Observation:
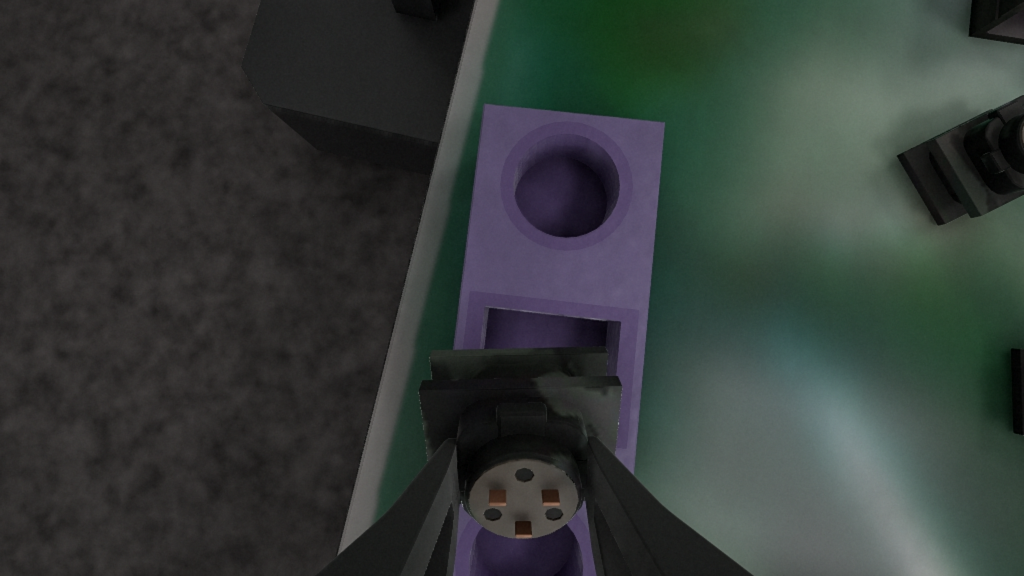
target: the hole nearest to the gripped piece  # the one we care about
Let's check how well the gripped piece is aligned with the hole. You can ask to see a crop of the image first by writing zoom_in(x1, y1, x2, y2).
zoom_in(330, 166, 740, 576)
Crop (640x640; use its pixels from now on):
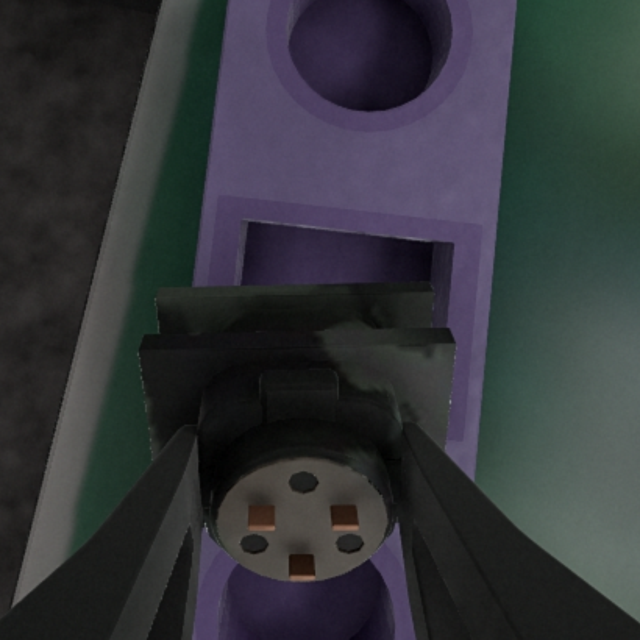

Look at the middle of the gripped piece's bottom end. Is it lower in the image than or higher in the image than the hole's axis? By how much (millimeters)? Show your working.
Leading end at x=295, y=370, hole at x=338, y=315
Gap along the axis ≈ 29.0 mm
Pushed straight in, it lands at x=295, y=346
Its miss has a component of 30.8 px toward the bottom of the picture
Scale that way ≈ 4.06 px/mm
Offset = 30.8 / 4.06 = 7.6 mm
So: 7.6 mm lower

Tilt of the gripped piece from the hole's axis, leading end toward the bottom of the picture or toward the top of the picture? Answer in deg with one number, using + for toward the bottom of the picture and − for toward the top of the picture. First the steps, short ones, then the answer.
Leading end at x=295, y=370
30 mm back along its center line: x=300, y=492
If it were straight, that would be at x=296, y=409
The difference has a component of 90.2 px toward the bottom of the picture
At about 6.52 px/mm, that's 90.2 / 6.52 = 13.8 mm
Its back end leans asin(13.8 / 30) = 27° that way, so its leading end points toward the top of the picture
So: -27

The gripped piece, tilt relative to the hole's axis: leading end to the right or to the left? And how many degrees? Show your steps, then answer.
Leading end at x=295, y=370
30 mm back along its center line: x=300, y=492
If it were straight, that would be at x=296, y=409
The difference has a component of 4.4 px to the right
At about 6.33 px/mm, that's 4.4 / 6.33 = 0.7 mm
Its back end leans asin(0.7 / 30) = 1° that way, so its leading end points to the left
So: 1° left

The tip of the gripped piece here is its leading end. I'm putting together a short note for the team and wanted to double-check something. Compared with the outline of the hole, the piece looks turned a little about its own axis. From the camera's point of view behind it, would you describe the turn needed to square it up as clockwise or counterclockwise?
Clockwise

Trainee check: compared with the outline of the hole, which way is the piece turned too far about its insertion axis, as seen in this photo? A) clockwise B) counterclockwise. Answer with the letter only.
B

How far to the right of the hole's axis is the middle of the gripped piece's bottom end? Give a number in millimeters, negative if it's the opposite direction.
-10.9

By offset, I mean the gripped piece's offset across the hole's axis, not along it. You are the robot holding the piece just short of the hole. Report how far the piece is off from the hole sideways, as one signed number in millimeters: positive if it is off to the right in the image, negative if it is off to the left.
-10.9 mm

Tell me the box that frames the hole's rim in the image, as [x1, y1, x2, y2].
[220, 218, 454, 416]

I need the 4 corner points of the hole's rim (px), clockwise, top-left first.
x=241, y=218, x=454, y=242, x=438, y=416, x=220, y=390

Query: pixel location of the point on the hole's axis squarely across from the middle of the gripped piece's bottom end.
x=348, y=332
